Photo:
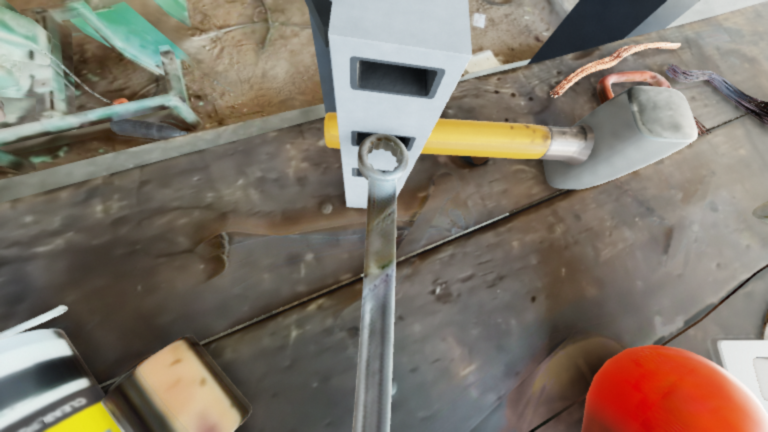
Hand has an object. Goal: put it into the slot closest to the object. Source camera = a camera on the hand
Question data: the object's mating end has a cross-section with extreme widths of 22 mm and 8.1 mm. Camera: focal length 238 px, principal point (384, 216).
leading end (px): (383, 137)
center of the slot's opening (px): (382, 141)
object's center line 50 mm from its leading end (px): (376, 247)
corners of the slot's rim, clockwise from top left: (356, 132), (411, 137), (406, 150), (356, 145)
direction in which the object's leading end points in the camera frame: [0.05, -0.96, 0.28]
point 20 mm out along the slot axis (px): (380, 181)
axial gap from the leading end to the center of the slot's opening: 0 mm
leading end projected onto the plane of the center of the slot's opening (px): (383, 137)
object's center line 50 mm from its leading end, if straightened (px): (378, 248)

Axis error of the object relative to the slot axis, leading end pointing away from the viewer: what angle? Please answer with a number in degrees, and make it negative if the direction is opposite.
1.1

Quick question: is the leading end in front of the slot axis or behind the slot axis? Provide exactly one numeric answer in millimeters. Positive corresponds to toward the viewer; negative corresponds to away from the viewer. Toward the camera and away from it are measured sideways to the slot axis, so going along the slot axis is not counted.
4

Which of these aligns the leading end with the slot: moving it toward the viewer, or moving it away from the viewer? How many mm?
away, 4 mm

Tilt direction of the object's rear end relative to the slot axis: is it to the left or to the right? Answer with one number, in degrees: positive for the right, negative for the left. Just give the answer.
-0.6
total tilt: 1.3°
